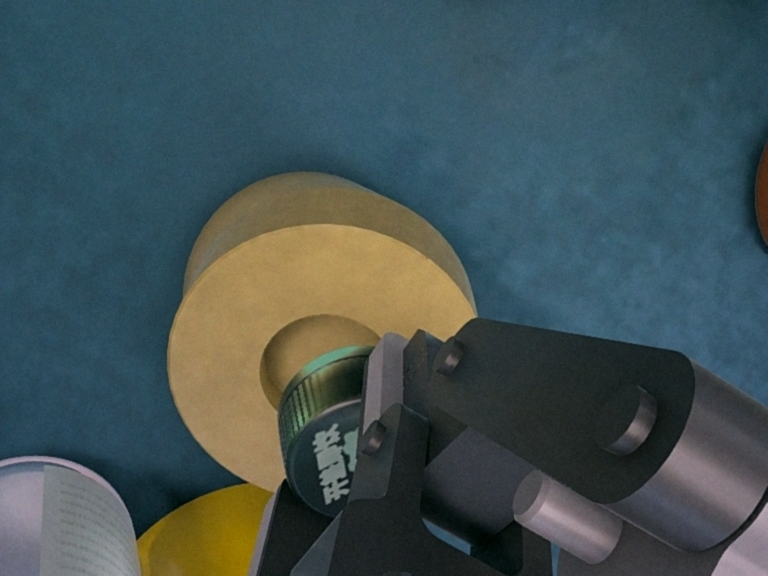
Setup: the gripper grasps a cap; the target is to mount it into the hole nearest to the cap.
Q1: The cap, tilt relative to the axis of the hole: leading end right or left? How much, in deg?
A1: Left, 12.4°
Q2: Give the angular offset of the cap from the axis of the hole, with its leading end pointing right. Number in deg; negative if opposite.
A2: -12.4
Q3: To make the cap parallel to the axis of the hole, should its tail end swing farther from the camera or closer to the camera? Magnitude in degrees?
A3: Closer, 3.7°
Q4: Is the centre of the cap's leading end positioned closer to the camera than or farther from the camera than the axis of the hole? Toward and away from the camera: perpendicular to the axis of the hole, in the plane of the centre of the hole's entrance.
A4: Closer
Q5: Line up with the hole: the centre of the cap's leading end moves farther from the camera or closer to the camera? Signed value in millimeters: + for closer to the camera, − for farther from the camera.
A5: -12.4
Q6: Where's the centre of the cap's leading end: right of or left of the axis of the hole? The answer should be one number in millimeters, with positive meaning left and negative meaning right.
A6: -6.4
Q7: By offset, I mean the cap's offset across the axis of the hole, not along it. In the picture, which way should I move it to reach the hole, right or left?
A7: left
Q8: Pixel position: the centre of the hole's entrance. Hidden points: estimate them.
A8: (327, 374)
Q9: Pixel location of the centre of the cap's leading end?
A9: (353, 409)
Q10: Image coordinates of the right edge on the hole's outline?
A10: (394, 379)
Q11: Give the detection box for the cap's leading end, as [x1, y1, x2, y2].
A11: [277, 344, 428, 469]
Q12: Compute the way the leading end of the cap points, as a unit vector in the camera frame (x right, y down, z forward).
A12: [-0.22, -0.48, 0.85]
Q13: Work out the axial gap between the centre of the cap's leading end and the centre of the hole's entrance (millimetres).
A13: 34.2 mm
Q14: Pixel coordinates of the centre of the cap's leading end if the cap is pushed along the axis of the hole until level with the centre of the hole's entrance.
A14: (357, 330)
